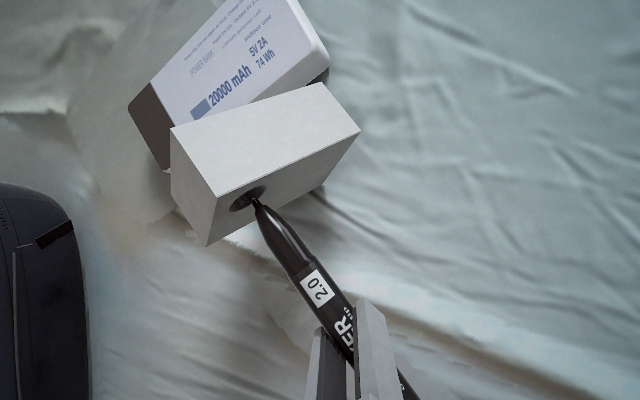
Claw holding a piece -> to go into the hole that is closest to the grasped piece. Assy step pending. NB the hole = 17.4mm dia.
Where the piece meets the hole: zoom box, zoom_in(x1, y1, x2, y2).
zoom_in(170, 140, 310, 280)
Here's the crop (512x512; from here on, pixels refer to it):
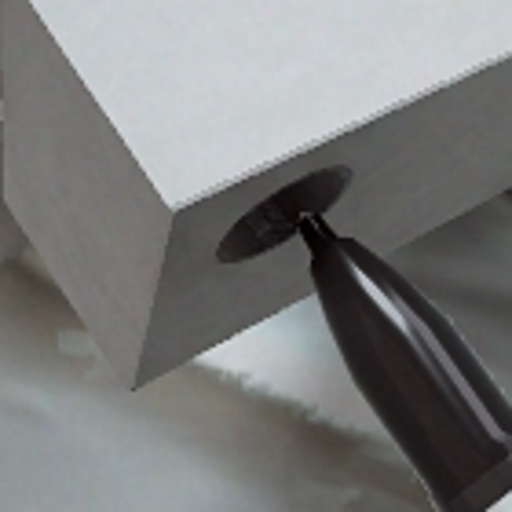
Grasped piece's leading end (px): [301, 211]
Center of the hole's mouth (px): [286, 215]
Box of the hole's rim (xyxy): [223, 170, 345, 258]
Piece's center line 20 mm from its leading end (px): [394, 340]
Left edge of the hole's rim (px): [225, 255]
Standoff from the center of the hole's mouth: 0.7 mm
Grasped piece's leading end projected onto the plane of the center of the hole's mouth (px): [297, 207]
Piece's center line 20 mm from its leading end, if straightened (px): [392, 342]
